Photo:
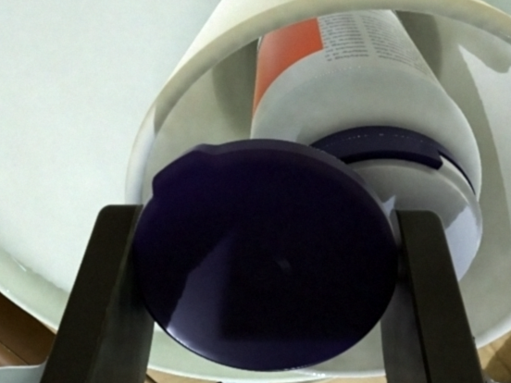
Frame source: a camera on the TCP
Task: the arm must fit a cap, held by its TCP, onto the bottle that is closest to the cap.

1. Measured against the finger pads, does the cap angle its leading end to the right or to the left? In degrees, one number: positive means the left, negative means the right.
0

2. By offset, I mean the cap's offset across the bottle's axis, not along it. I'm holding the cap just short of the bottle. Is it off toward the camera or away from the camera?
It's off toward the camera.

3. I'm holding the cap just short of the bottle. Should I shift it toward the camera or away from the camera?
I should shift it away from the camera.

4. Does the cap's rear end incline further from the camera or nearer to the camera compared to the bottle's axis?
Nearer

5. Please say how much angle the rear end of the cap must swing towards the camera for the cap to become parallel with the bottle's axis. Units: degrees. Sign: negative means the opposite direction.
-7
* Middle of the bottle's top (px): [375, 250]
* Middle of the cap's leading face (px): [260, 254]
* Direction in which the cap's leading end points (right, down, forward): [0.08, -0.43, 0.90]
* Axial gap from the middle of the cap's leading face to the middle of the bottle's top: 13 mm
